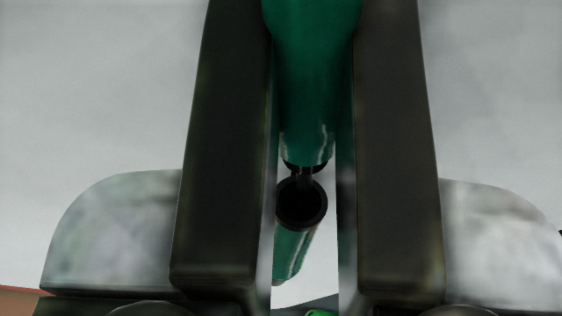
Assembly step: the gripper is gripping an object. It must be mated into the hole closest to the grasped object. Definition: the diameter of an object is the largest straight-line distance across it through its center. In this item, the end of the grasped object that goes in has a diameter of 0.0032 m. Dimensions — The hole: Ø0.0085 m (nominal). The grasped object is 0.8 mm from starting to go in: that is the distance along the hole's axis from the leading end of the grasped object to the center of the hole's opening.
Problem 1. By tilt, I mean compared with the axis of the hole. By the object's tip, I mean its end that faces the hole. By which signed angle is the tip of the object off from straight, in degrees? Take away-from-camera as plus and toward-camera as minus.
+7°
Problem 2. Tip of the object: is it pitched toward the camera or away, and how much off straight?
Away, 7°
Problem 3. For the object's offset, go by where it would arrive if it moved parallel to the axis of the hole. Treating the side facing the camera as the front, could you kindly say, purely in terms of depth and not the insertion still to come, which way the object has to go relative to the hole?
Toward the front
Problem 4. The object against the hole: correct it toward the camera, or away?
toward the camera
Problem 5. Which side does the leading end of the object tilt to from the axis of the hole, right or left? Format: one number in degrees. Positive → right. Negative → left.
5
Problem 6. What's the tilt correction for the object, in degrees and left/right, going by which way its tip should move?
5° left
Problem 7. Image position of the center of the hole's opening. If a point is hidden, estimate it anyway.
[299, 201]
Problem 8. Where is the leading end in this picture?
[304, 184]
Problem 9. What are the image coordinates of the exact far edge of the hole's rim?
[305, 182]
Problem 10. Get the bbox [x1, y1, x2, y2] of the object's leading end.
[296, 176, 312, 191]
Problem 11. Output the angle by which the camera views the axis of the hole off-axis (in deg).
25°
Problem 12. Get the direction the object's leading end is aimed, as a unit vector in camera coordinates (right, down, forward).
[0.03, 0.39, 0.92]
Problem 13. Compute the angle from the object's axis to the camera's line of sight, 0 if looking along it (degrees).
20°
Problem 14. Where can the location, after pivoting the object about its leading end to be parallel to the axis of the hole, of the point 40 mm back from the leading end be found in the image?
[346, 52]
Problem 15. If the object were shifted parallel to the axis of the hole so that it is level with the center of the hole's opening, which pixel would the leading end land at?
[303, 186]
